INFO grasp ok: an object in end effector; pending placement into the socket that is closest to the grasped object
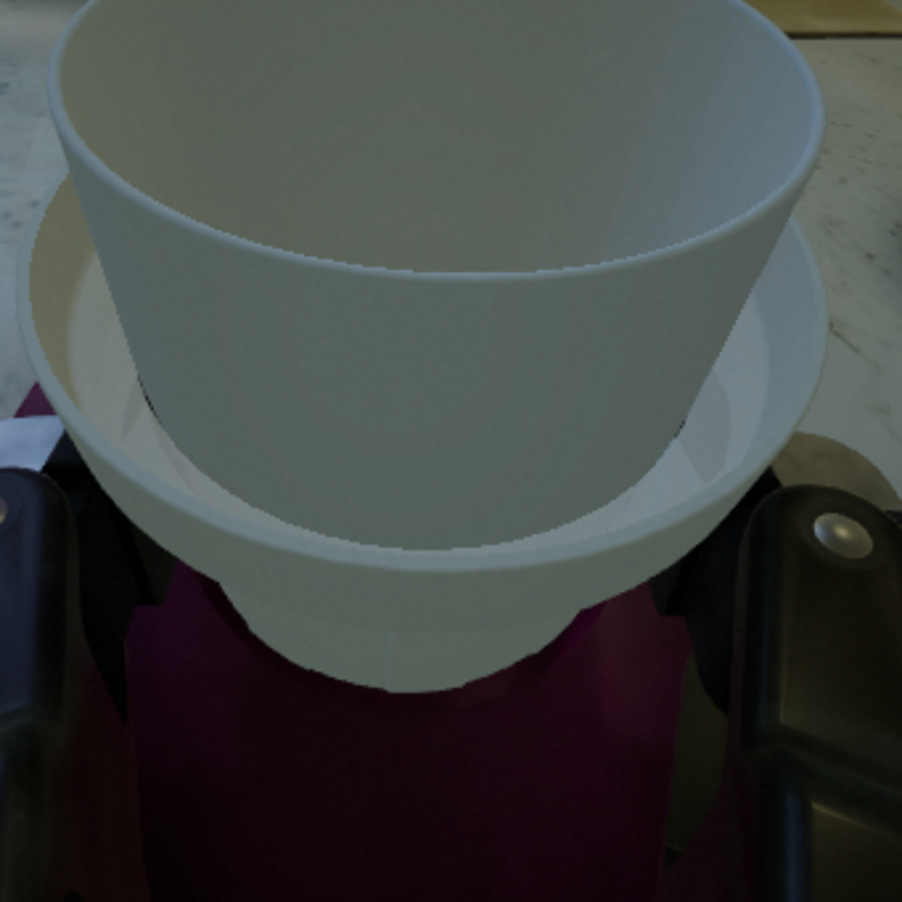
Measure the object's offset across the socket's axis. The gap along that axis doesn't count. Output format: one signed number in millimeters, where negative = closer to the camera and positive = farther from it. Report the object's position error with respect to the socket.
-4.5
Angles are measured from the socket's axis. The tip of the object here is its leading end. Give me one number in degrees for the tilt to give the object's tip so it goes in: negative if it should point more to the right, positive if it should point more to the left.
+5°
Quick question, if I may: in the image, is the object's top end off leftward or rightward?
It is off 5° leftward.
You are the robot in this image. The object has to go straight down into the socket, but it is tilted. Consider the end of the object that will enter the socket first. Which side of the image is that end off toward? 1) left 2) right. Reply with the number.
2
